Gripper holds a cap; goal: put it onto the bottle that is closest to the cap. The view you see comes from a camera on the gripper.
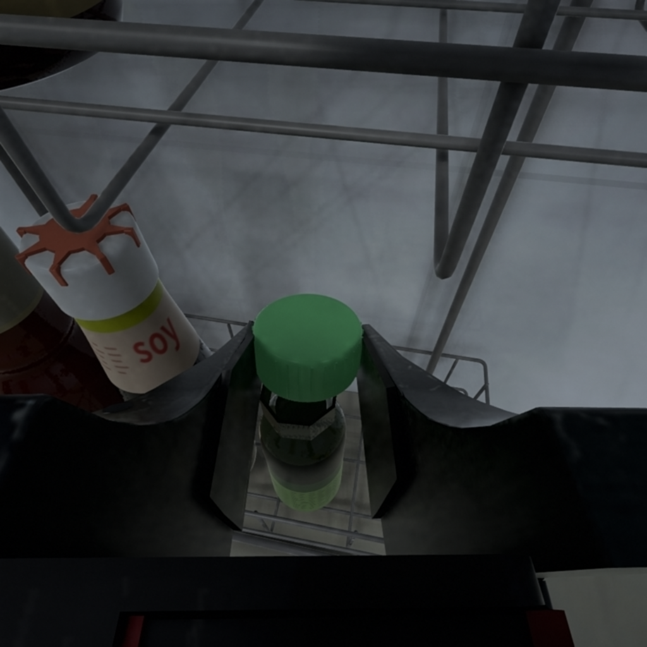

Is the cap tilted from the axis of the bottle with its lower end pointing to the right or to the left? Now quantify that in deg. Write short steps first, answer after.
Lower end at (307, 362)
10 mm back along its center line: (307, 341)
If it were straight, that would be at (306, 346)
The difference has a component of 1.8 px to the right
At about 2.97 px/mm, that's 1.8 / 2.97 = 0.6 mm
Its rear end leans asin(0.6 / 10) = 3° that way, so its lower end points to the left
Answer: 3° left
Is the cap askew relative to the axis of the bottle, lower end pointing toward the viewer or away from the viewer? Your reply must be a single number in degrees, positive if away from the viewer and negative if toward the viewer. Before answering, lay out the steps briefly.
Lower end at (307, 362)
10 mm back along its center line: (307, 341)
If it were straight, that would be at (306, 346)
The difference has a component of 5.7 px away from the viewer
At about 2.48 px/mm, that's 5.7 / 2.48 = 2.3 mm
Its rear end leans asin(2.3 / 10) = 13° that way, so its lower end points toward the viewer
Answer: -13
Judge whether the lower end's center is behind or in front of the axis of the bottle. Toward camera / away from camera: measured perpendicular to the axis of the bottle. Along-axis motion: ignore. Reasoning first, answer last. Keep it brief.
Lower end at (307, 362), bottle at (300, 388)
Gap along the axis ≈ 16.5 mm
Pushed straight on, it lands at (308, 383)
Its miss has a component of 4.1 px away from the viewer
Scale that way ≈ 2.32 px/mm
Offset = 4.1 / 2.32 = 1.8 mm
Answer: Behind
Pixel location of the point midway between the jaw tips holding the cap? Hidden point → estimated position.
(308, 321)
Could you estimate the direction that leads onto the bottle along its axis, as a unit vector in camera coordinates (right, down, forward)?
[0.00, 0.59, 0.81]
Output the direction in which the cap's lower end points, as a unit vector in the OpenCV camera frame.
[-0.03, 0.77, 0.64]
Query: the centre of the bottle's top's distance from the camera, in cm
15.4 cm
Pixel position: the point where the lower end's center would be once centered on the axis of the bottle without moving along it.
(297, 367)
